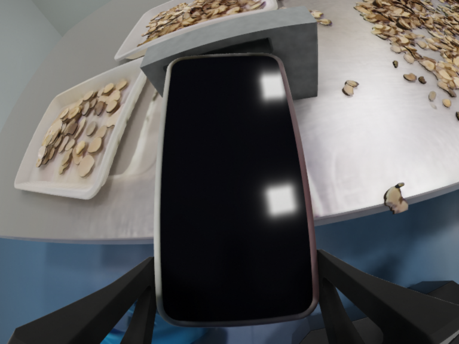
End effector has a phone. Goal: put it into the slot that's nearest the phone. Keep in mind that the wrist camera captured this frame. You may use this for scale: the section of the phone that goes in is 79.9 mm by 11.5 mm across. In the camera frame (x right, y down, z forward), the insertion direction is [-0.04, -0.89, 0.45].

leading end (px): (224, 58)
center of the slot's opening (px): (216, 57)
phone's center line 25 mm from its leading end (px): (226, 83)
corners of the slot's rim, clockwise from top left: (161, 67), (270, 36), (274, 53), (170, 80)
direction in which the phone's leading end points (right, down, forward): [-0.05, -0.95, 0.32]
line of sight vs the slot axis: 34 deg
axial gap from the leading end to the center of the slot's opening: 3.1 mm
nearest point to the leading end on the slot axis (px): (216, 60)
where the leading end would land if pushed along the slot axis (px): (224, 55)
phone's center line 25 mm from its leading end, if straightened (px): (225, 79)
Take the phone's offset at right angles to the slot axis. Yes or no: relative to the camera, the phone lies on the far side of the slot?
No
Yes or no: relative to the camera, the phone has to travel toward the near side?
No
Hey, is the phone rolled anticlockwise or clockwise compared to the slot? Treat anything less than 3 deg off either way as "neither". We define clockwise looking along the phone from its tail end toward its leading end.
clockwise
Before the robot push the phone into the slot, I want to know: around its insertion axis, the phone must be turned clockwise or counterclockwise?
Counterclockwise
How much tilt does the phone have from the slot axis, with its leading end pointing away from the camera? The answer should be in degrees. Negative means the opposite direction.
-8
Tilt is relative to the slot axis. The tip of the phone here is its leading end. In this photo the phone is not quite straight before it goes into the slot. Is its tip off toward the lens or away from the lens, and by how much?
Toward the lens, 8°
